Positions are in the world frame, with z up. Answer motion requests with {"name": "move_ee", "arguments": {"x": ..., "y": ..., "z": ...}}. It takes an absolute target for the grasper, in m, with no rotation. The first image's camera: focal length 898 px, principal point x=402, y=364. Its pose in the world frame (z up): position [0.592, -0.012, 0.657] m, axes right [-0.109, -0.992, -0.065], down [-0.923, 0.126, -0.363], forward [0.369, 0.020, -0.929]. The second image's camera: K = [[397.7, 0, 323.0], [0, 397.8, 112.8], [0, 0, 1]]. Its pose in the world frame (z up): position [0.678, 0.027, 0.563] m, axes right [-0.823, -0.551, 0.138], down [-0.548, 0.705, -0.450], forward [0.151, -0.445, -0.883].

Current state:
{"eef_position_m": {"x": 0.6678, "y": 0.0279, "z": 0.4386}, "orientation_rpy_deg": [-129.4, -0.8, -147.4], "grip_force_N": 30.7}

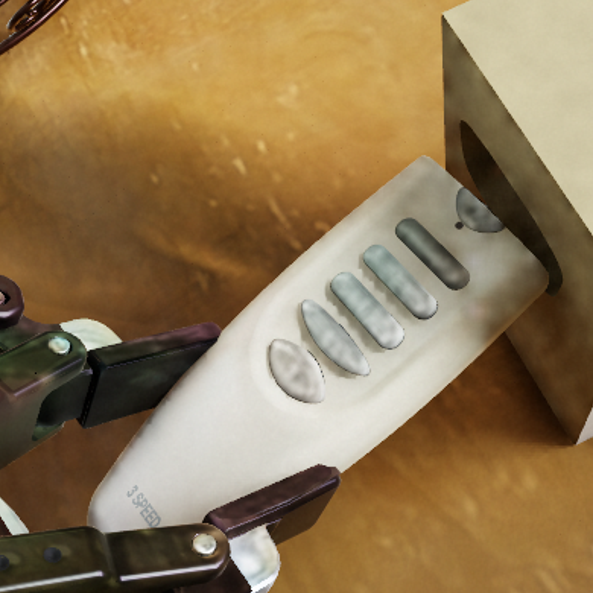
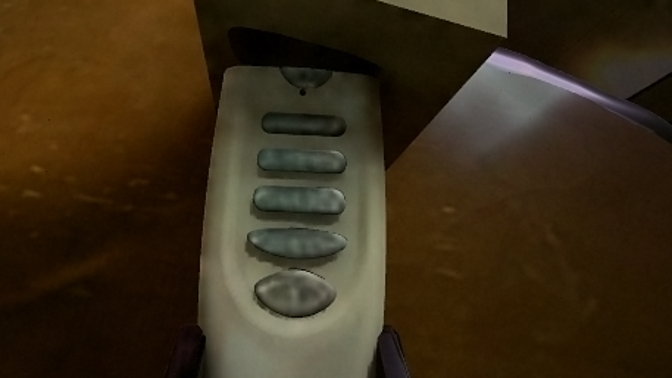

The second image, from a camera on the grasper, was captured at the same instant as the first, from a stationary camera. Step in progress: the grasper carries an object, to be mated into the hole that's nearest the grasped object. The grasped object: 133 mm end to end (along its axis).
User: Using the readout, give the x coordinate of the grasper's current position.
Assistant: 0.6678 m

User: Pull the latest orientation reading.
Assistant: [-129.4, -0.8, -147.4]

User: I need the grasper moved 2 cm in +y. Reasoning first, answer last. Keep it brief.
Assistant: Now at {"x": 0.6678, "y": 0.0279, "z": 0.4386}
Move by {"x": 0.0000, "y": 0.0200, "z": 0.0000}
x: 0.6678 + 0.0000 = 0.6678
y: 0.0279 + 0.0200 = 0.0479
z: 0.4386 + 0.0000 = 0.4386
Answer: {"name": "move_ee", "arguments": {"x": 0.6678, "y": 0.0479, "z": 0.4386}}

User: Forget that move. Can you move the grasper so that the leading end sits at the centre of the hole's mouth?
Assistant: {"name": "move_ee", "arguments": {"x": 0.6699, "y": 0.0226, "z": 0.4381}}
